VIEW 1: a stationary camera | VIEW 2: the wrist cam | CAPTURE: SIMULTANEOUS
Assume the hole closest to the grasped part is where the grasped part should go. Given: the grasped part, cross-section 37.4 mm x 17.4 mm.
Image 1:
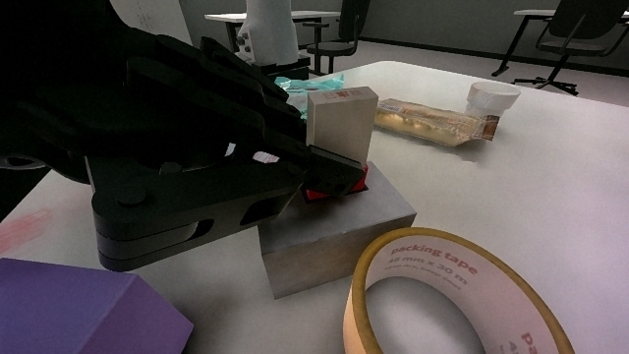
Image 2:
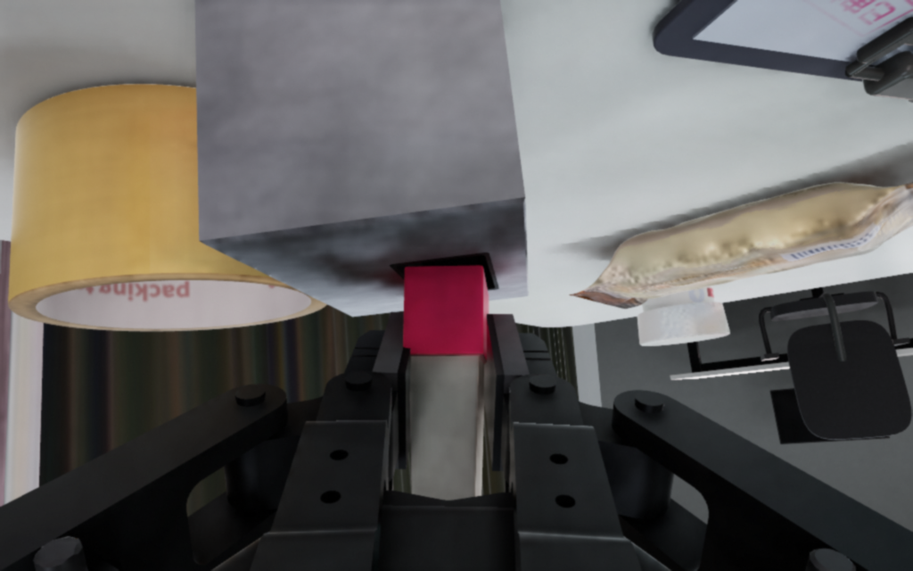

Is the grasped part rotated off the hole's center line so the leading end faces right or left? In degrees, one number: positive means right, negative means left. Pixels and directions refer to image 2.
6
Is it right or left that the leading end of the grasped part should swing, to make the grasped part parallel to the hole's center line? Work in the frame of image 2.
Left
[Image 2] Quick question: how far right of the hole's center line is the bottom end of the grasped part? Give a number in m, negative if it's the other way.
-0.0001
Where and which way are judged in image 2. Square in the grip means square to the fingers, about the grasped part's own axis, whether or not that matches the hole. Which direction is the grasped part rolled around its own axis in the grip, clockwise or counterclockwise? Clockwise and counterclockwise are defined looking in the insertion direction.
Counterclockwise
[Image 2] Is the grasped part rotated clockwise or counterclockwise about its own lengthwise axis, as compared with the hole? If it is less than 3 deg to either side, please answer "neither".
neither
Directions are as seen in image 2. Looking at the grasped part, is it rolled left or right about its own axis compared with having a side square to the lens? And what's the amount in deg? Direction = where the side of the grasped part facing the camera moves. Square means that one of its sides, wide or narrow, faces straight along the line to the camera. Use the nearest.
Left, 5 deg
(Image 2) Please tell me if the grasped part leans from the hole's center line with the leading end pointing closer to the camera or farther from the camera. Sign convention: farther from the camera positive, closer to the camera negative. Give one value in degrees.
0
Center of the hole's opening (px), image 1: [332, 186]
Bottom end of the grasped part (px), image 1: [332, 184]
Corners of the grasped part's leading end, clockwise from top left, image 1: [303, 180], [353, 171], [363, 189], [309, 200]
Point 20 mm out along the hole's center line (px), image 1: [334, 162]
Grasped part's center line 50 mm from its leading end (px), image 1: [340, 119]
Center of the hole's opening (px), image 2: [451, 278]
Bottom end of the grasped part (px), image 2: [451, 282]
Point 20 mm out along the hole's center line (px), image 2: [459, 358]
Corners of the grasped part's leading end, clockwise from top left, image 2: [403, 266], [483, 264], [489, 296], [426, 296]
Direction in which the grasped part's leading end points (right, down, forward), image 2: [0.00, -0.98, 0.20]
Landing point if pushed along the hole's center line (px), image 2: [450, 278]
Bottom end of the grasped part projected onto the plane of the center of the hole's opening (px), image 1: [332, 186]
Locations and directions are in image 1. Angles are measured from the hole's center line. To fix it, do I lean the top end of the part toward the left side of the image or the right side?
Left side
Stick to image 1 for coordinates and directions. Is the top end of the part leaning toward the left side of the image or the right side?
Right side
